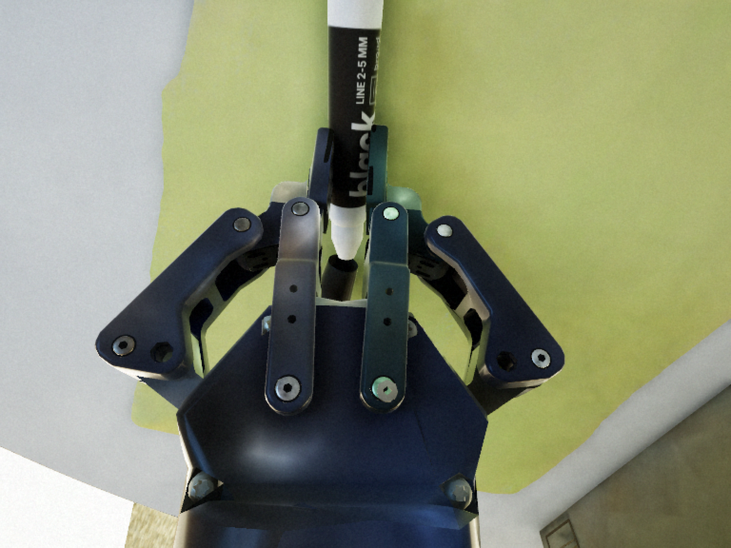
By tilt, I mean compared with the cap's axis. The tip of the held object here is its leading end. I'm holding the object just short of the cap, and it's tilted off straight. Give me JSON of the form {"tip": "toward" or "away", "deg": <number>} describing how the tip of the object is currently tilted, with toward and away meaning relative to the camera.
{"tip": "away", "deg": 2.6}
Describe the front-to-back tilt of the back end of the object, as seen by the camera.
Leaning toward the camera
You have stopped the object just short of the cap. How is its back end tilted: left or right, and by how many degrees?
Left, 12.7°
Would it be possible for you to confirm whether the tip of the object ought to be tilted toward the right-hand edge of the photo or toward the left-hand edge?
It ought to be tilted toward the left-hand edge.
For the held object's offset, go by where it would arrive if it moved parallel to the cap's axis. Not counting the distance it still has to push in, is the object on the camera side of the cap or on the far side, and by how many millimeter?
On the camera side, 2.1 mm.
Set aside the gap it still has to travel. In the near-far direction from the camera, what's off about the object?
It's too near the camera.
